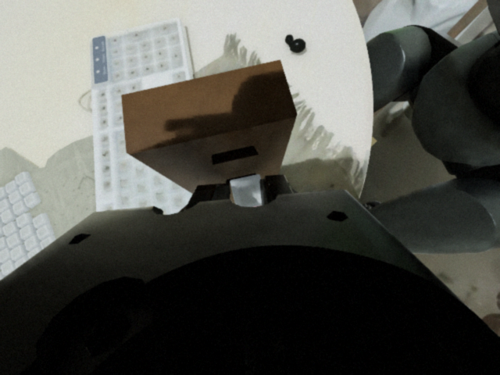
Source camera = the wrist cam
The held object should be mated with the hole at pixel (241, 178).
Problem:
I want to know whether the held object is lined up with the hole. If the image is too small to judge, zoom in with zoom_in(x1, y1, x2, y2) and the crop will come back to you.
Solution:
zoom_in(200, 150, 300, 250)
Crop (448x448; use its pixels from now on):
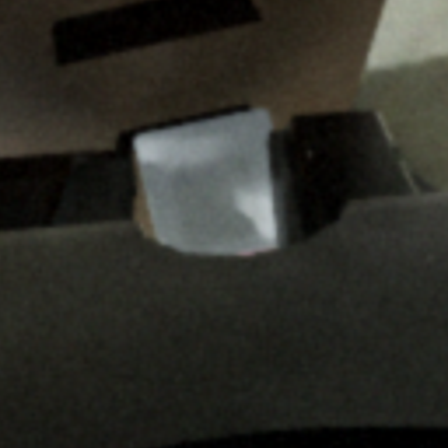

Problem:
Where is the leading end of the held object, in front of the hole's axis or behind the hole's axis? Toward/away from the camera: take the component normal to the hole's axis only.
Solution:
in front

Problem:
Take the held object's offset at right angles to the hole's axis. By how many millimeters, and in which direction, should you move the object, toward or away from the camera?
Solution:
13.3 mm away from the camera

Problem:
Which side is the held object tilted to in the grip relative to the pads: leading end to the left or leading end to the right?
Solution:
left

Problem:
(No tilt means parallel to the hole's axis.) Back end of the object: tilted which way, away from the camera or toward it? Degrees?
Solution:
Away from the camera, 26°
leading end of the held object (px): [200, 125]
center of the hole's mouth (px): [186, 128]
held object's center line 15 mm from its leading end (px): [227, 249]
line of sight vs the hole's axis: 74°
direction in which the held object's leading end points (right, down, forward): [-0.21, -0.95, -0.21]
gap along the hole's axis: 3.8 mm
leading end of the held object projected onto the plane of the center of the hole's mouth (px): [193, 94]
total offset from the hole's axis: 13.5 mm
